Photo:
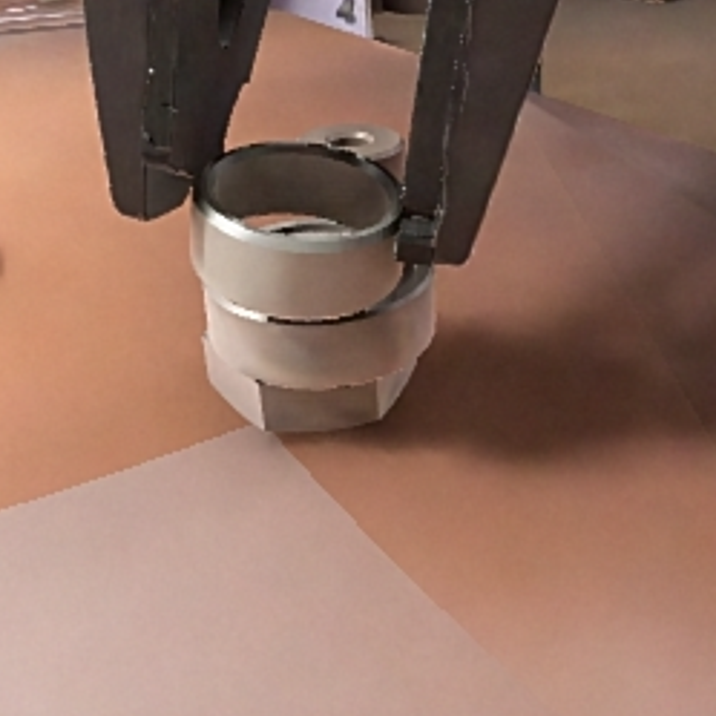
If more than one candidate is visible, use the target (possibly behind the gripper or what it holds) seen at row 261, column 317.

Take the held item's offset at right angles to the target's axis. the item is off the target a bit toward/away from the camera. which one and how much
toward, 7 mm
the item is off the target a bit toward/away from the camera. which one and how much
toward, 7 mm
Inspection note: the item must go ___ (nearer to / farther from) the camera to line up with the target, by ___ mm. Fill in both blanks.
Farther from, 7 mm
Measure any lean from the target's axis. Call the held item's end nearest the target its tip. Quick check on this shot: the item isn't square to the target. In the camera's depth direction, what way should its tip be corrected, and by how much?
Toward the camera, 7.7°
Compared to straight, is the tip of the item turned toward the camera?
No
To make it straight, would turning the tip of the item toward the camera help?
Yes
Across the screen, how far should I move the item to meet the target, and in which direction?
2 mm to the right
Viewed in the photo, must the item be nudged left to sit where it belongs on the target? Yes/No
No
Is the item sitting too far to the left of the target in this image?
Yes
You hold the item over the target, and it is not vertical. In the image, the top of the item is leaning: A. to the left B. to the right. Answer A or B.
B
